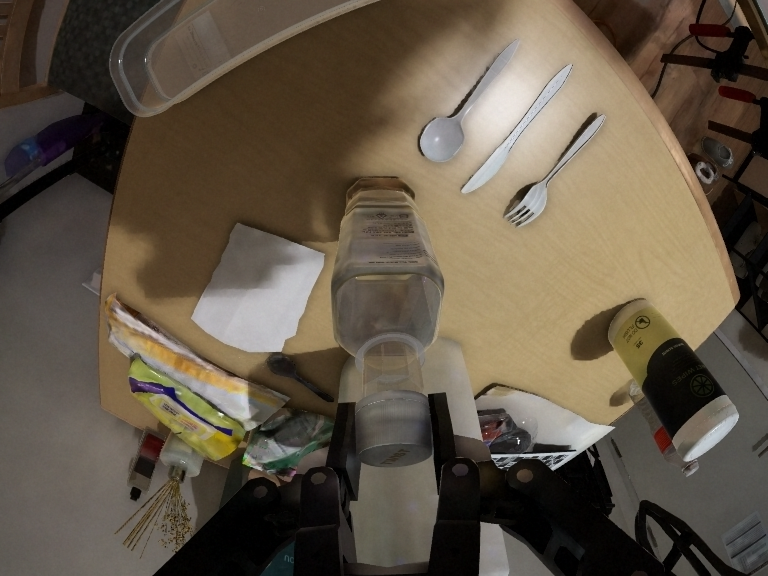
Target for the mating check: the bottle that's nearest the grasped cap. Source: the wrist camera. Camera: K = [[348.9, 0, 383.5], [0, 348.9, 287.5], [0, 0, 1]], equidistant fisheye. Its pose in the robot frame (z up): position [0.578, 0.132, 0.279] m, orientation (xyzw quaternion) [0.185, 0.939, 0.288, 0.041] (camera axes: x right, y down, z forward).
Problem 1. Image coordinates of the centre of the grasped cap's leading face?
(392, 408)
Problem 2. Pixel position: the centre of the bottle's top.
(392, 394)
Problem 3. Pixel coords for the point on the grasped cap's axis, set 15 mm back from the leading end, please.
(394, 441)
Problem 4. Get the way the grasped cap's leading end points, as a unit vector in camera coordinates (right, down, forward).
[-0.04, -0.69, 0.73]
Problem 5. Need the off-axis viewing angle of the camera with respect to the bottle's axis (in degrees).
51
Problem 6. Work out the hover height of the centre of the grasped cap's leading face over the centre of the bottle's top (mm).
5
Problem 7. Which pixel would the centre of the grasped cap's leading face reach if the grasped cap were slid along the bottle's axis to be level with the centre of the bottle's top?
(392, 399)
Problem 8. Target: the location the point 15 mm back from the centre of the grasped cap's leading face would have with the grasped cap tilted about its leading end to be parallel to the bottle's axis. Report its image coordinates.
(394, 438)
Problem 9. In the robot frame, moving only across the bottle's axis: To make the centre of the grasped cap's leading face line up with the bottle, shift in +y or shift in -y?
-y
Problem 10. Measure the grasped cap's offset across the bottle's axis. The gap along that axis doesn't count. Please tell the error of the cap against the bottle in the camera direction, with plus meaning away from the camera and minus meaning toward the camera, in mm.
+4 mm
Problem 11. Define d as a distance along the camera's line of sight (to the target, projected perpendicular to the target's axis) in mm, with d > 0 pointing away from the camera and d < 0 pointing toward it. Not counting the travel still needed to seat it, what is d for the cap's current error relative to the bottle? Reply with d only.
4
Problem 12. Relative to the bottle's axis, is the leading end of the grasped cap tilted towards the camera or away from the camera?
Towards
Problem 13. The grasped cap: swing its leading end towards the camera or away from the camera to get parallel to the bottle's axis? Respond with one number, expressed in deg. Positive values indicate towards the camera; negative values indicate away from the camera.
-10
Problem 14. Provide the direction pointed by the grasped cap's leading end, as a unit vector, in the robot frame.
[-0.05, -0.16, -0.99]
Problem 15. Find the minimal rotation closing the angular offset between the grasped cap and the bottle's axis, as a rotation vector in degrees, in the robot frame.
[9, -3, 0]
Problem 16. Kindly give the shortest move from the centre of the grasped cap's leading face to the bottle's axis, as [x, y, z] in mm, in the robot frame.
[-1.4, -3.2, 0.0]
